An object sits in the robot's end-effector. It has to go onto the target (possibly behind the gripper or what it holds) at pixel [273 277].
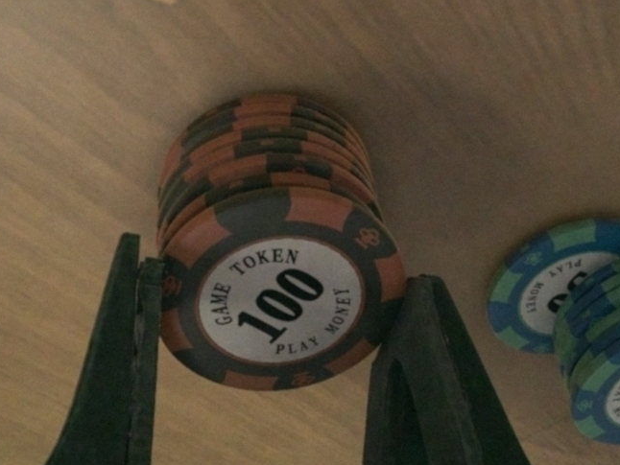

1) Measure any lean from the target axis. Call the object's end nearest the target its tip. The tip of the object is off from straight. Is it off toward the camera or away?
away
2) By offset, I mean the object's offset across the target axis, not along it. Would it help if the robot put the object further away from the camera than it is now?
Yes
